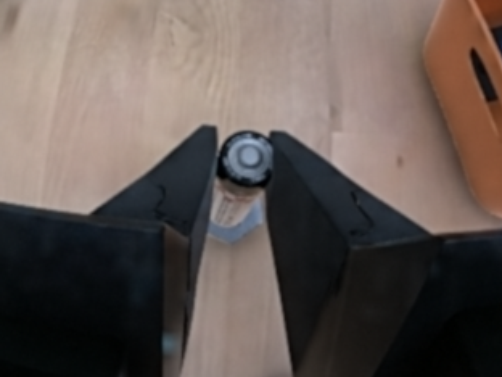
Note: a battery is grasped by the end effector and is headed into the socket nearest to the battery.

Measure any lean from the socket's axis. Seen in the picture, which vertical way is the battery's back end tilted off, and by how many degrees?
Up, 9°
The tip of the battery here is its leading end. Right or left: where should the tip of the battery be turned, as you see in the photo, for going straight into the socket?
right
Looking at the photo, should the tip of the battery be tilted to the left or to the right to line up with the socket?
To the right.
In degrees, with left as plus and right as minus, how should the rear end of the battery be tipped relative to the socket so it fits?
+4°
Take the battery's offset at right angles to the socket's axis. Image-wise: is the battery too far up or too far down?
Too far down
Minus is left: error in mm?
-1.6 mm
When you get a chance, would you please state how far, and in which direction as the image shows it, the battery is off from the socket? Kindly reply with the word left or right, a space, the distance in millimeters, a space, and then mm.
left 1.6 mm
